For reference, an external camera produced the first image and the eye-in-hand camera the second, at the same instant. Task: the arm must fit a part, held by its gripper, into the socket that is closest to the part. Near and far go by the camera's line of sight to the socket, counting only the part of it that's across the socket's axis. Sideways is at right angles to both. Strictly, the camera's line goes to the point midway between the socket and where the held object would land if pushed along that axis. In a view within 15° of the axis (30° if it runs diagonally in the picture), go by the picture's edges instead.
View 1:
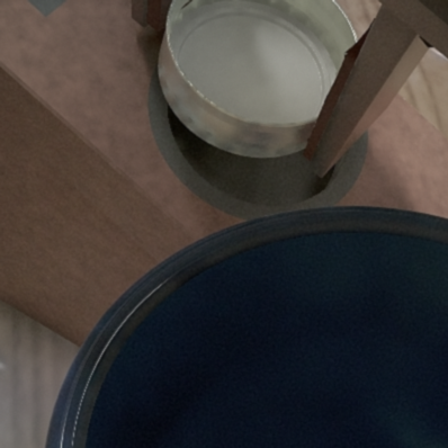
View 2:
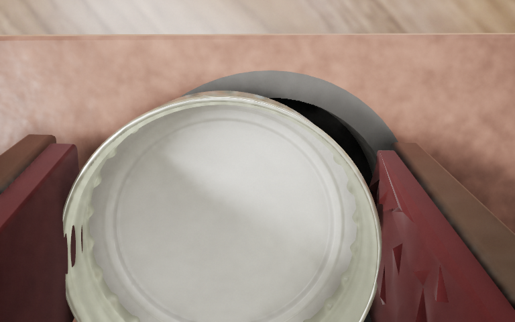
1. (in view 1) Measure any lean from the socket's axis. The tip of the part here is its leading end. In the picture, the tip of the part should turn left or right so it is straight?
left
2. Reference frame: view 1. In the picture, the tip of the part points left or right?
right
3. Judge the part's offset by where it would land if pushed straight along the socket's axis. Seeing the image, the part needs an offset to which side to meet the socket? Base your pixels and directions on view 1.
The right
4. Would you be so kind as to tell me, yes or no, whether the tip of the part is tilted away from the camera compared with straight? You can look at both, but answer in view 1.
No
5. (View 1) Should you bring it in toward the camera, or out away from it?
In toward the camera
